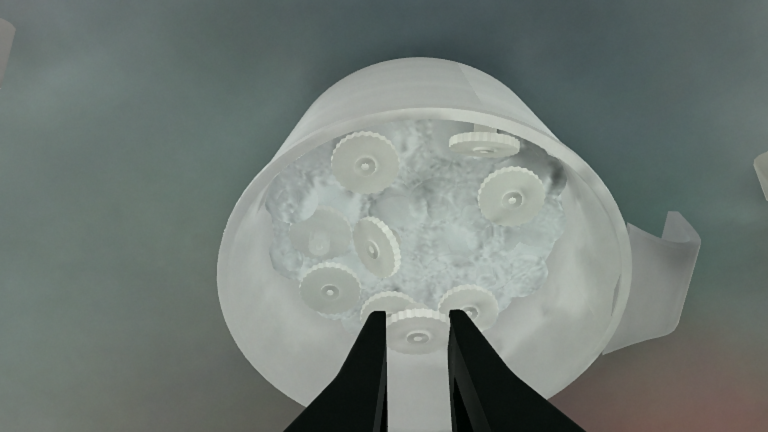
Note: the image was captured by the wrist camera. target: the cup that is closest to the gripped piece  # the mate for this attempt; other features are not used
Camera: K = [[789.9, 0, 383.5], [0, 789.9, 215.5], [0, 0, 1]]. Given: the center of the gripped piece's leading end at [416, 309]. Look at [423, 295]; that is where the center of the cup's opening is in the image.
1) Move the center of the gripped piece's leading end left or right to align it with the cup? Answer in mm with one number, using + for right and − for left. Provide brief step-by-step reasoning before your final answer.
Leading end at [416, 309], cup at [423, 295]
Gap along the axis ≈ 4.1 mm
Pushed straight in, it lands at [415, 297]
Its miss has a component of 7.8 px left
Scale that way ≈ 4.42 px/mm
Offset = 7.8 / 4.42 = 1.8 mm
So: 1.8
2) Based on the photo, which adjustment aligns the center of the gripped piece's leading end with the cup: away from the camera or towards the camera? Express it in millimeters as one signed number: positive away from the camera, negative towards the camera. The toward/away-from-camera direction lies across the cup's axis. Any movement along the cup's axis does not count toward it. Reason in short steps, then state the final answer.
Leading end at [416, 309], cup at [423, 295]
Gap along the axis ≈ 4.1 mm
Pushed straight in, it lands at [415, 297]
Its miss has a component of 1.7 px away from the camera
Scale that way ≈ 3.42 px/mm
Offset = 1.7 / 3.42 = 0.5 mm
So: -0.5
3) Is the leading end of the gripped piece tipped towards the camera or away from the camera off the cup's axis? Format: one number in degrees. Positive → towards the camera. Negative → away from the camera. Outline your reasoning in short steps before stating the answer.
If it were straight, the gripped piece would be seen about 40° from end-on
It's seen about 57° from end-on
Its back end leans 57 - 40 = 17° away from the camera, so its leading end points towards the camera
So: 17
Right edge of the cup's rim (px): [620, 285]
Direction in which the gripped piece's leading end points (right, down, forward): [-0.01, -0.77, 0.64]
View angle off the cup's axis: 40°
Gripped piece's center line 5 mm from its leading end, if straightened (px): [417, 324]
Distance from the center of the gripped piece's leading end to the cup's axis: 1.8 mm
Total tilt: 16°
